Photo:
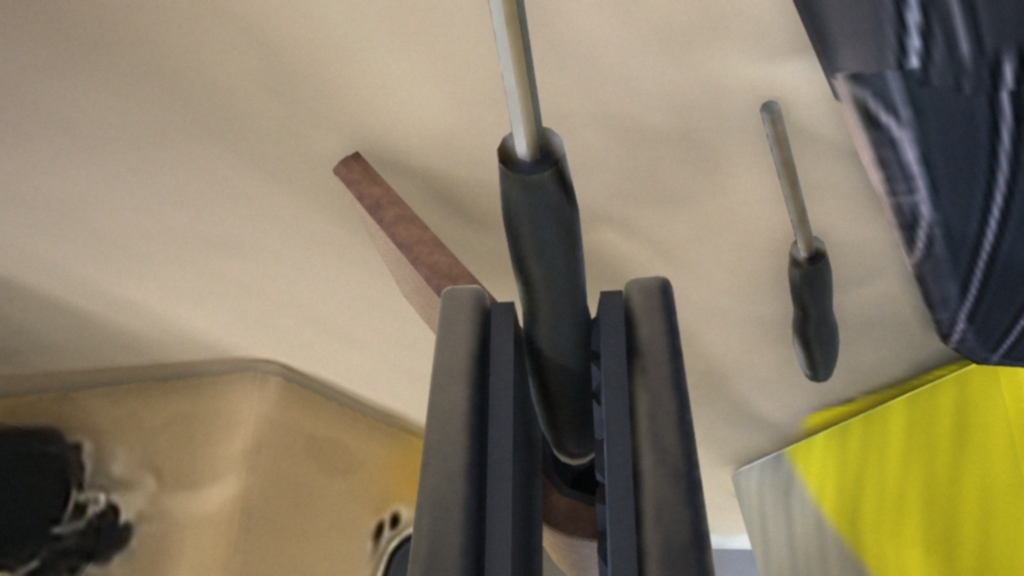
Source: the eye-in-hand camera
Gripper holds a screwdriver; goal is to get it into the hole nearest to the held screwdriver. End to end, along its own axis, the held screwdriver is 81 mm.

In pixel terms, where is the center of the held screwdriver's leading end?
(575, 443)
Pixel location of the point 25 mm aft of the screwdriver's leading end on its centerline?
(555, 315)
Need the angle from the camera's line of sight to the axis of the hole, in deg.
14
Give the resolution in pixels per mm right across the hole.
9.2
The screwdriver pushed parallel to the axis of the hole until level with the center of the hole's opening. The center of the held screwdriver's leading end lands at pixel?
(577, 449)
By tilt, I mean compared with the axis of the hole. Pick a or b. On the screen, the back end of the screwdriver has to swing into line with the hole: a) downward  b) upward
a
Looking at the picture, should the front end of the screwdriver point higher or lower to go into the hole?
higher
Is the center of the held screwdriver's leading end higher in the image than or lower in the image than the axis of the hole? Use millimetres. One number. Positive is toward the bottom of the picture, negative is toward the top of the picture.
1
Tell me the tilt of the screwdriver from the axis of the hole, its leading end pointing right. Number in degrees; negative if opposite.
0
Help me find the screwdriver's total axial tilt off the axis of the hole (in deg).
12
